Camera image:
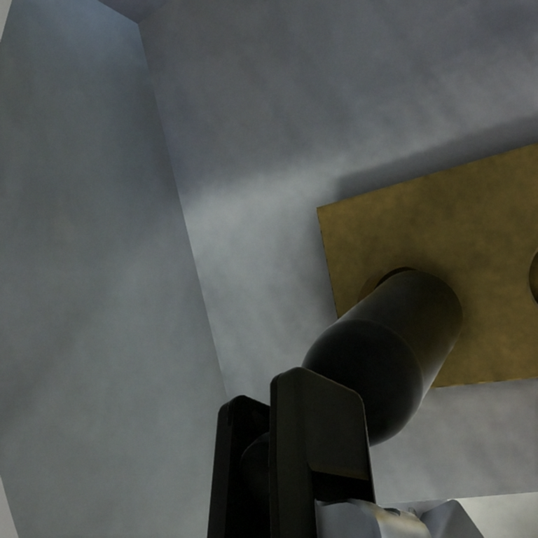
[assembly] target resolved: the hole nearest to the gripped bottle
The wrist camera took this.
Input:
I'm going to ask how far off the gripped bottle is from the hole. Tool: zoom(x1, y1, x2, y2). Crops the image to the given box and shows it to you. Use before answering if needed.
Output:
zoom(290, 200, 520, 430)
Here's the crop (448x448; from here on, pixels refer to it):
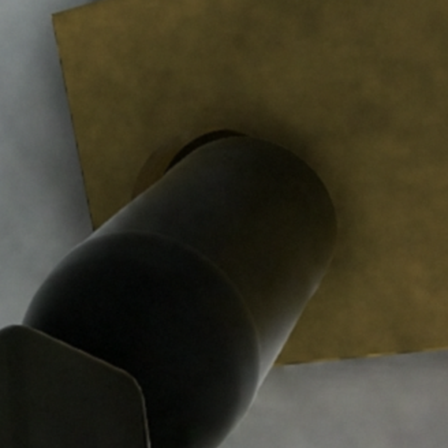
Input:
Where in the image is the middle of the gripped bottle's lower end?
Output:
[250, 218]
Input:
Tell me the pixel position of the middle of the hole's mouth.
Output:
[212, 216]
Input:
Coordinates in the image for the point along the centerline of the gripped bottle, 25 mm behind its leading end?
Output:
[211, 264]
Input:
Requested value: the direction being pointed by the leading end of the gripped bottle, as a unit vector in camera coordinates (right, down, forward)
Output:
[0.50, -0.24, 0.83]
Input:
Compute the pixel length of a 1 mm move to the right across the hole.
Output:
5.0
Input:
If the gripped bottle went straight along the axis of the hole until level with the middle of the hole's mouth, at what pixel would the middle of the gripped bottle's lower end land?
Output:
[260, 215]
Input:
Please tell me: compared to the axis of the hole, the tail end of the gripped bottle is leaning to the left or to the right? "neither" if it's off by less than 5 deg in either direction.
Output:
neither
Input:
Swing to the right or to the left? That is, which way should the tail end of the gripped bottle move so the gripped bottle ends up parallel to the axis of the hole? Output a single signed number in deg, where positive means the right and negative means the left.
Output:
+2
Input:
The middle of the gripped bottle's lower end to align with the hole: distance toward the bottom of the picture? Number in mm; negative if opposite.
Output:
+1
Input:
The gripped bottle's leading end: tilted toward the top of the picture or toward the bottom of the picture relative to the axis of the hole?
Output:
Up
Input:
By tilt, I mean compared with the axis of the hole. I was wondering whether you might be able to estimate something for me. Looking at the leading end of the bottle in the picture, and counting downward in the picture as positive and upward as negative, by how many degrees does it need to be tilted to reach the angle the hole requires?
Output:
+14°
